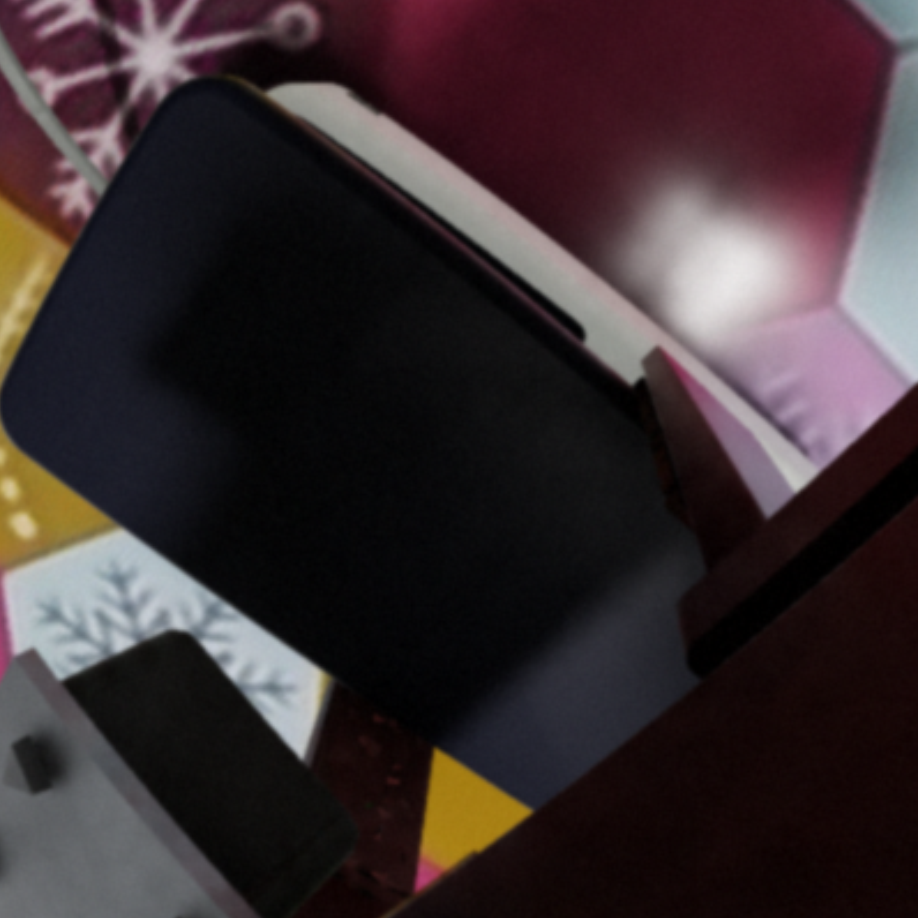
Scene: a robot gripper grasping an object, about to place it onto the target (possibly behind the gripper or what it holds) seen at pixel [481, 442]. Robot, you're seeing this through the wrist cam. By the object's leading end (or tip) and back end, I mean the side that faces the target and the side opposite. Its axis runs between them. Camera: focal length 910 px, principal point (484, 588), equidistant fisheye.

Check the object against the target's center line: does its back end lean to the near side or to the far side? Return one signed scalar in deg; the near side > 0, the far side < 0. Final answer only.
0.8

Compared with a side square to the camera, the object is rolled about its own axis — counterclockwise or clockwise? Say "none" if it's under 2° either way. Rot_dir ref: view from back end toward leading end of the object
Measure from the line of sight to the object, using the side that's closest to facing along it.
clockwise

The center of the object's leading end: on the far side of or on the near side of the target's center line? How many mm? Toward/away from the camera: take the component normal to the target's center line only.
far side, 3 mm

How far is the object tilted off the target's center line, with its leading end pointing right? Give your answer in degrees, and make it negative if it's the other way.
-1.6

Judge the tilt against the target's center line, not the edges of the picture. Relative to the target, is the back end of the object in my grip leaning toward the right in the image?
Yes

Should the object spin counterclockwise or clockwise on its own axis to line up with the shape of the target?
counterclockwise
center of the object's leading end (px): (451, 516)
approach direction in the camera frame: [0.11, -0.52, 0.85]
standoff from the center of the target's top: 26 mm
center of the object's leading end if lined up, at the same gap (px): (463, 502)
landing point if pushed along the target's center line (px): (470, 455)
